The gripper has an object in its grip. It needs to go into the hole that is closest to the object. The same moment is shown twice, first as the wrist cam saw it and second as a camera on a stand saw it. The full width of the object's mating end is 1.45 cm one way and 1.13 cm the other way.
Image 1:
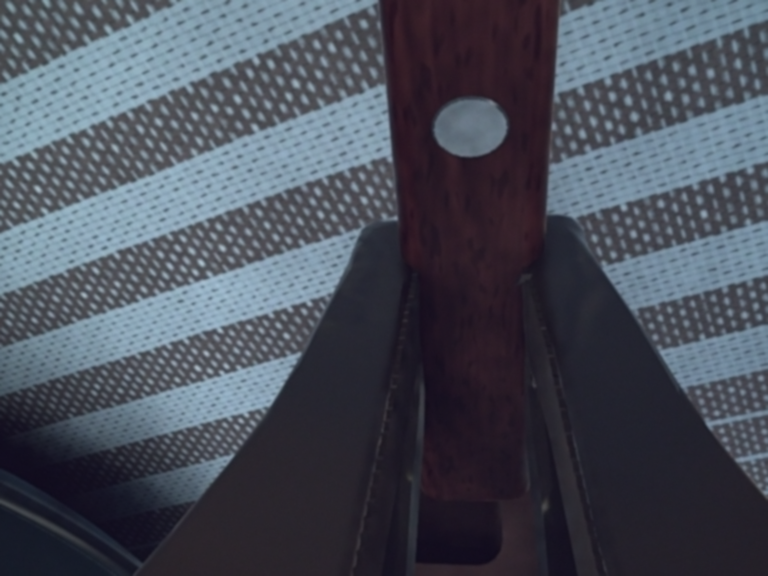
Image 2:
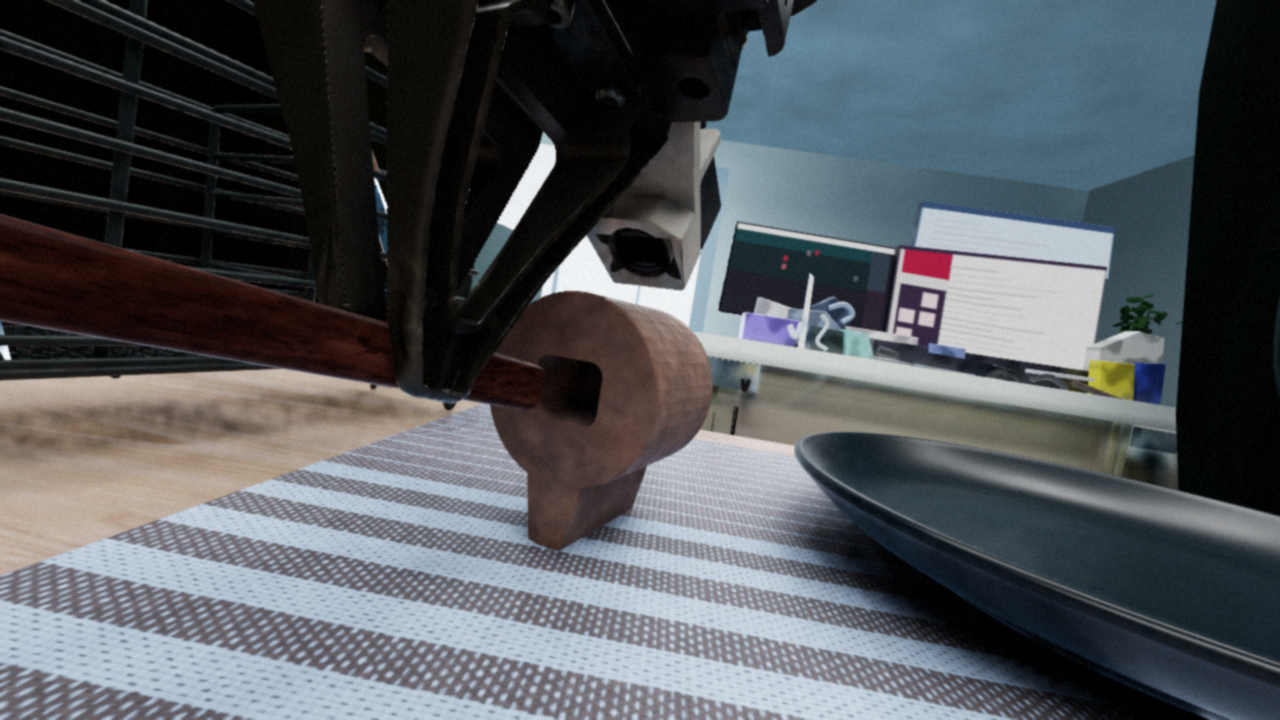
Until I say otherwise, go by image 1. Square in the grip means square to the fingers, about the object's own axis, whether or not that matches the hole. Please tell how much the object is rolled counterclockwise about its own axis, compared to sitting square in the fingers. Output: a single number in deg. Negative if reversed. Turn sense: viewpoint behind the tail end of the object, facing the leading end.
0

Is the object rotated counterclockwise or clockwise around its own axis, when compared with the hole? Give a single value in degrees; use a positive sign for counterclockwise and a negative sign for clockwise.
1

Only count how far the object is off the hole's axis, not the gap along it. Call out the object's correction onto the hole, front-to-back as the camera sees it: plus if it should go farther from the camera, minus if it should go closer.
+0.8 mm

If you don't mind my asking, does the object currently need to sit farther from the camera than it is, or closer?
farther

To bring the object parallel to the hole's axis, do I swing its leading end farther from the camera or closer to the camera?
Closer
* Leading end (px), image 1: [474, 470]
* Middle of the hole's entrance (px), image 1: [431, 511]
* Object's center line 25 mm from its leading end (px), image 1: [473, 362]
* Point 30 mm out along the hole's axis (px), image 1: [423, 364]
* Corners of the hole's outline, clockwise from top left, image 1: [368, 463], [500, 466], [503, 566], [356, 561]
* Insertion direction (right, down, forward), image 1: [0.07, 0.77, 0.64]
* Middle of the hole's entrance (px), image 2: [565, 390]
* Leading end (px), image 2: [522, 385]
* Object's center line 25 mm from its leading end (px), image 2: [450, 369]
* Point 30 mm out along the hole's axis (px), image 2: [487, 396]
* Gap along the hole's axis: 10.5 mm
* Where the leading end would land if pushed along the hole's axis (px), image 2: [546, 383]
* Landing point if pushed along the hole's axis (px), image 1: [474, 516]

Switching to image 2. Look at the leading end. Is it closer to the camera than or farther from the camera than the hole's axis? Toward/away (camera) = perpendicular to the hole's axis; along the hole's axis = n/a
Farther

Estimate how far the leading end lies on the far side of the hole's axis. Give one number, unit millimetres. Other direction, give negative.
5.8

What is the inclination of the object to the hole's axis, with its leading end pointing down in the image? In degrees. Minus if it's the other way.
9
